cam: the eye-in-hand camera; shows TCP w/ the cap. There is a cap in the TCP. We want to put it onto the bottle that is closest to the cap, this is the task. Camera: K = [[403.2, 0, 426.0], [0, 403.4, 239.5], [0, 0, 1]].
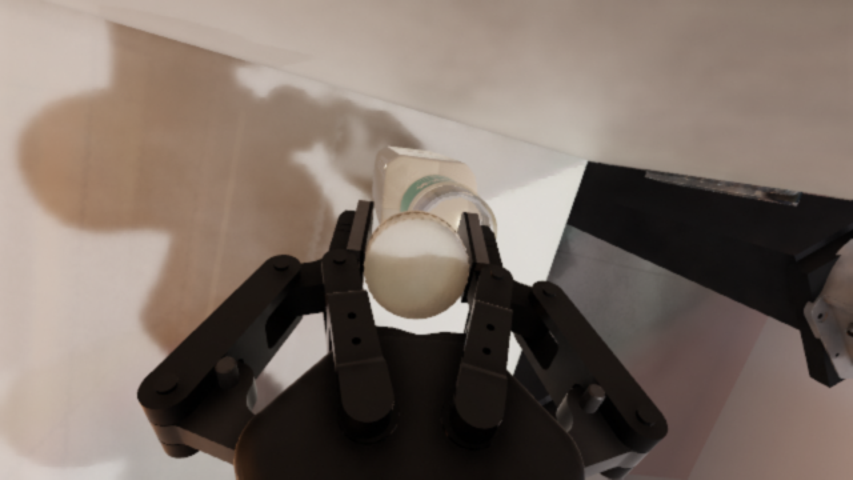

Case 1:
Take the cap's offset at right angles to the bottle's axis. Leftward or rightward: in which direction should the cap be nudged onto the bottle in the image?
Rightward

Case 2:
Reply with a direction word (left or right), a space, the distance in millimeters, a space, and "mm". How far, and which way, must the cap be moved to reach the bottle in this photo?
right 21.2 mm

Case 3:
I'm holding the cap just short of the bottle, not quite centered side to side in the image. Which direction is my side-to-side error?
Leftward.

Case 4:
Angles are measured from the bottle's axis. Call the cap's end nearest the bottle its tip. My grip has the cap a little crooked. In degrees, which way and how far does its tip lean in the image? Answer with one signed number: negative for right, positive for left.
-5°

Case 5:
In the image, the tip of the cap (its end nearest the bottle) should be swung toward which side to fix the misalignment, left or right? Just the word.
left

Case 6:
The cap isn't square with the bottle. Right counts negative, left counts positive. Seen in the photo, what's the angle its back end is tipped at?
5°

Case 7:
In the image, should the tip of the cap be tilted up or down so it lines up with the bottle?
up

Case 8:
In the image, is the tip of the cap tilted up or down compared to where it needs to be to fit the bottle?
down

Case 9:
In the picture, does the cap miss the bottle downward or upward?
It misses downward in the picture.
